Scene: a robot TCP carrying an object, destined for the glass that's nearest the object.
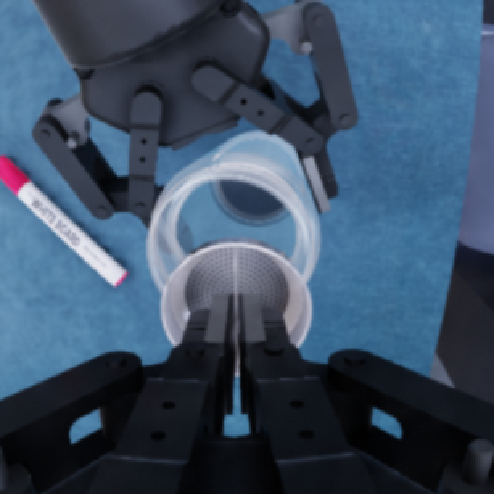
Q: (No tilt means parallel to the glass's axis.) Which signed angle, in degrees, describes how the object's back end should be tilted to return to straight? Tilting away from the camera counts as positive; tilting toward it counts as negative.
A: -2°

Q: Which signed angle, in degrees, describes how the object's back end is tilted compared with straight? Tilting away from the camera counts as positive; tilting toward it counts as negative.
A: +2°

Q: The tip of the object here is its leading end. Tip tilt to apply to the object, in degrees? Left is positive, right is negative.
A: -6°

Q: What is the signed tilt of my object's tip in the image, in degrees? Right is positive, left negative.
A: -6°

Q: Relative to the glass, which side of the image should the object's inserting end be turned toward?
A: Right

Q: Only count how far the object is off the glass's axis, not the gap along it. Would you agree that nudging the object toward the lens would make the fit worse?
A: No

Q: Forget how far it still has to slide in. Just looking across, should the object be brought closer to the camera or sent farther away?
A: closer

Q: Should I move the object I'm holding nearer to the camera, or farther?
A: I should move it nearer.

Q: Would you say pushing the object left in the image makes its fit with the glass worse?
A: No

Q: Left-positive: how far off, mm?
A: -7.4 mm
